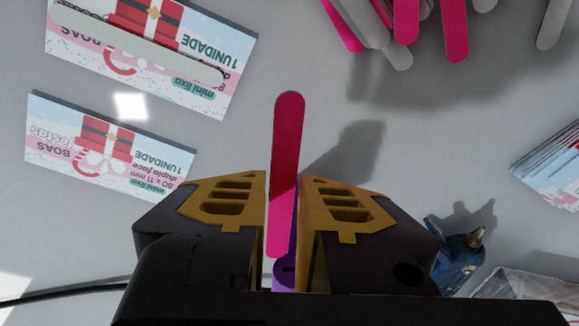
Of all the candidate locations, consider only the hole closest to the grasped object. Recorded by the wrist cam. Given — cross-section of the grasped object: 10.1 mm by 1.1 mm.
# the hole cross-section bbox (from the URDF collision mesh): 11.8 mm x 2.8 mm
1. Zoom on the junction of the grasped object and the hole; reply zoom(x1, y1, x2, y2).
zoom(230, 190, 350, 310)
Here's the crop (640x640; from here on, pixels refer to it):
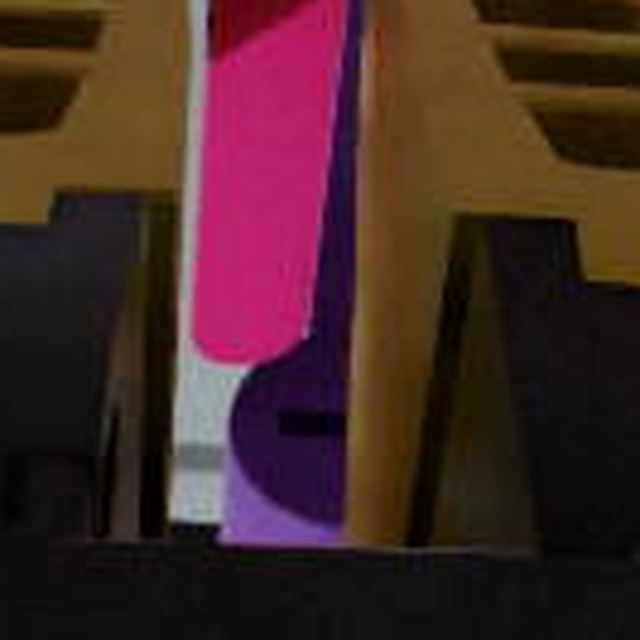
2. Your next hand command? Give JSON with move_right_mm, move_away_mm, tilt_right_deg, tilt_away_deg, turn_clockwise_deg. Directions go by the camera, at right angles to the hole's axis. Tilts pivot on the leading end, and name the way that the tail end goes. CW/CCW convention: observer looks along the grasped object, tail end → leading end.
{"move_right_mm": 9.2, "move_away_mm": 3.9, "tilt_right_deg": -1, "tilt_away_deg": -2, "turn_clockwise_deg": 12}
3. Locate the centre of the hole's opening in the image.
(345, 425)
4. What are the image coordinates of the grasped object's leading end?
(245, 360)
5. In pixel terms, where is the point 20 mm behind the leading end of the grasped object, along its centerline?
(261, 193)
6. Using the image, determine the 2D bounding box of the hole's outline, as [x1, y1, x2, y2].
[279, 408, 411, 442]
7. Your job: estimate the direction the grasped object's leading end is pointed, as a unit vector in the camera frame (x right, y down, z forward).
[-0.08, 0.80, 0.59]
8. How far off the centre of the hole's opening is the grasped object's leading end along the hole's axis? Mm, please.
12.6 mm
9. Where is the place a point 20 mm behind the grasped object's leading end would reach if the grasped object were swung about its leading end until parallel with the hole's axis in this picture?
(257, 198)
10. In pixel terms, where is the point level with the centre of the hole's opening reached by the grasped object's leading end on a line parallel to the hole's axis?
(238, 451)
